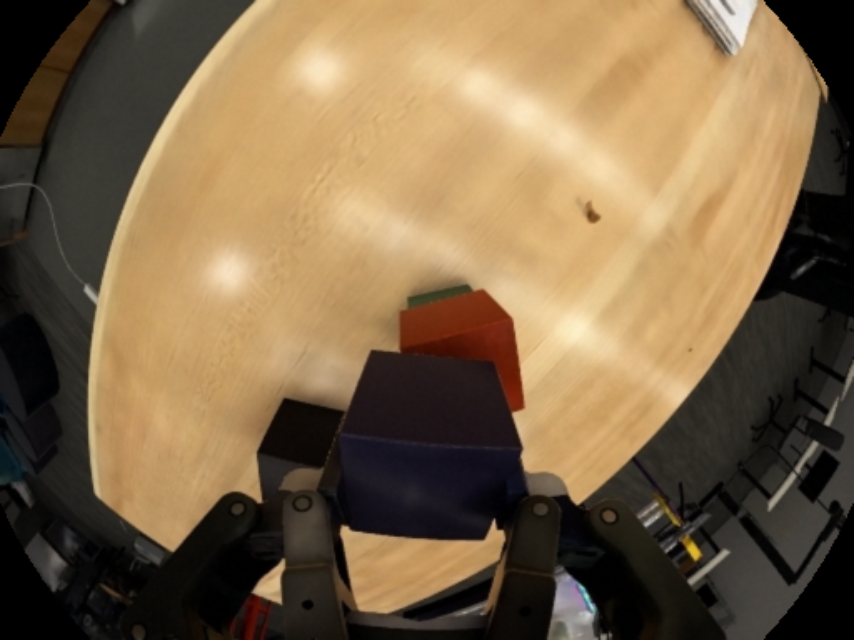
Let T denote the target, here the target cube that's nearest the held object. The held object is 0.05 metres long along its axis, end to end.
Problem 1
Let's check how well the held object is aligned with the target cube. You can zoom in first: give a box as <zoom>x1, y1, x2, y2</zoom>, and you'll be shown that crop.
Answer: <zoom>240, 210, 580, 550</zoom>
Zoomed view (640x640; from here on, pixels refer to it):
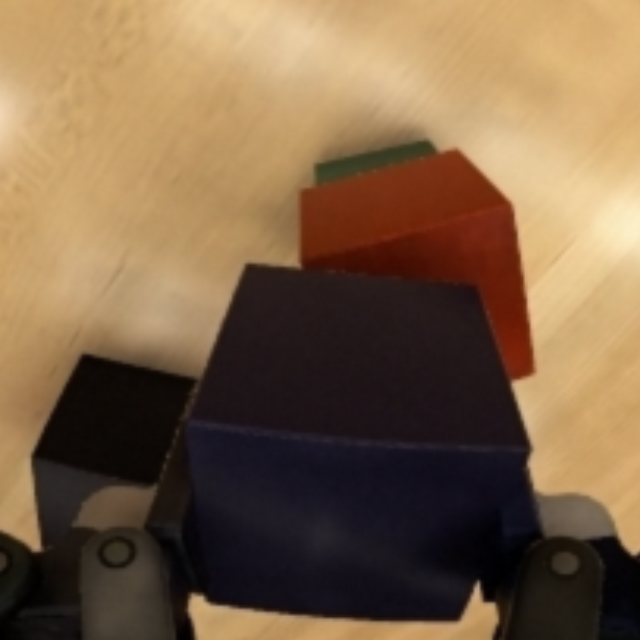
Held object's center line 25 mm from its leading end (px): (347, 445)
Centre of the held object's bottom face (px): (350, 369)
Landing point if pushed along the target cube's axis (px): (347, 348)
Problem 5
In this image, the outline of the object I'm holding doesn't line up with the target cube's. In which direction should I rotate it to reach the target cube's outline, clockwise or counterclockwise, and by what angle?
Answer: Counterclockwise, 19.7°.
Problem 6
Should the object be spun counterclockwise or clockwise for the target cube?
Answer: Counterclockwise
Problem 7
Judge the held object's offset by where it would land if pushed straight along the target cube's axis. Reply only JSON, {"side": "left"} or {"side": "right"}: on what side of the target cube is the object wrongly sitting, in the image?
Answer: {"side": "left"}
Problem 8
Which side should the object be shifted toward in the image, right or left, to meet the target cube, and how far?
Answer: Right, 20.2 mm
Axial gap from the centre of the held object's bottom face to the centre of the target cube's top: 8.6 mm
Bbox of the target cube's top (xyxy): [297, 201, 537, 427]
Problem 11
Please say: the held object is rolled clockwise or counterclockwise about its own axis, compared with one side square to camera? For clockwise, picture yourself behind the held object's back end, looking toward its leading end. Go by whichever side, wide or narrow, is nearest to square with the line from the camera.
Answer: Clockwise
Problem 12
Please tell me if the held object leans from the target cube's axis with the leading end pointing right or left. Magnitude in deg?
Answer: 6.3° right
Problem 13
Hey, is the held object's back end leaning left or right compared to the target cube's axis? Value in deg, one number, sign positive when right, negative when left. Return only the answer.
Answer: -6.3
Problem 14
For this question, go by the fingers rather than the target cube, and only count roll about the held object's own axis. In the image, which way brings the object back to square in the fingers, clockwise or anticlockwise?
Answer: anticlockwise
